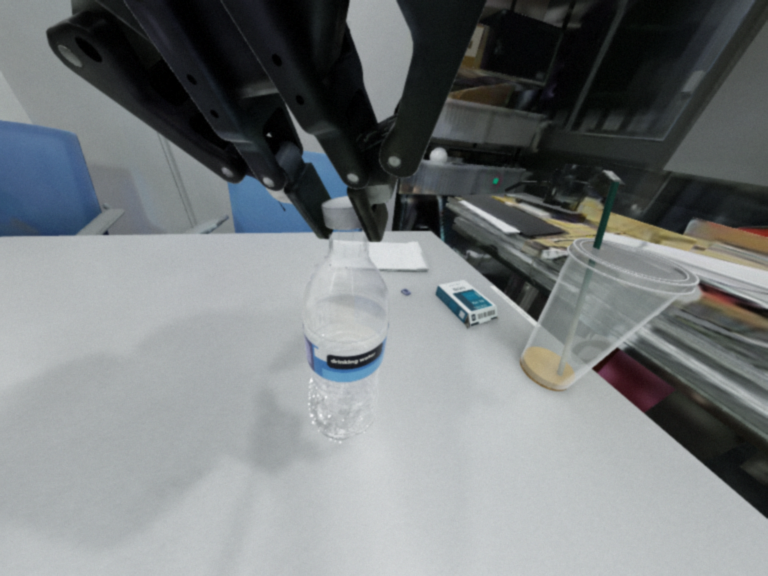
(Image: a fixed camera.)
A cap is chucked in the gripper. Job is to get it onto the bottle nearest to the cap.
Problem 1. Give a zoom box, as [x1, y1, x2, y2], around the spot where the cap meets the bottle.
[310, 170, 410, 270]
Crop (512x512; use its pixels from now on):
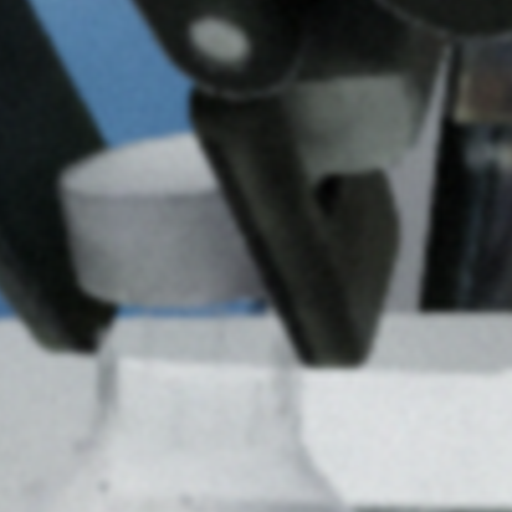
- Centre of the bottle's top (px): (199, 345)
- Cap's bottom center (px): (209, 267)
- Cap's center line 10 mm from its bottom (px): (195, 176)
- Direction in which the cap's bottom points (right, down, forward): [0.08, 0.84, 0.53]
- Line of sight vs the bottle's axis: 67°
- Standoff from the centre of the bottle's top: 8.3 mm
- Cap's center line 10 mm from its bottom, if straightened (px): (212, 177)
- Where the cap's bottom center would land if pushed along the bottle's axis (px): (207, 336)

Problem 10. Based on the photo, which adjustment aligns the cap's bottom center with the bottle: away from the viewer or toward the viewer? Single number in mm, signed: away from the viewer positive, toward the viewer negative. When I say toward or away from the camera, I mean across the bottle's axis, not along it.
-3.0

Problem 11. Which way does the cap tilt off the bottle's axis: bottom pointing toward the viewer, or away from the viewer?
Toward

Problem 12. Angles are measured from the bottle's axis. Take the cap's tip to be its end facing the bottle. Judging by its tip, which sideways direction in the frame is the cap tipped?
Right

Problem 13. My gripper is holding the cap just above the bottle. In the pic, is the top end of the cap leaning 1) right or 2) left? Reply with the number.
2
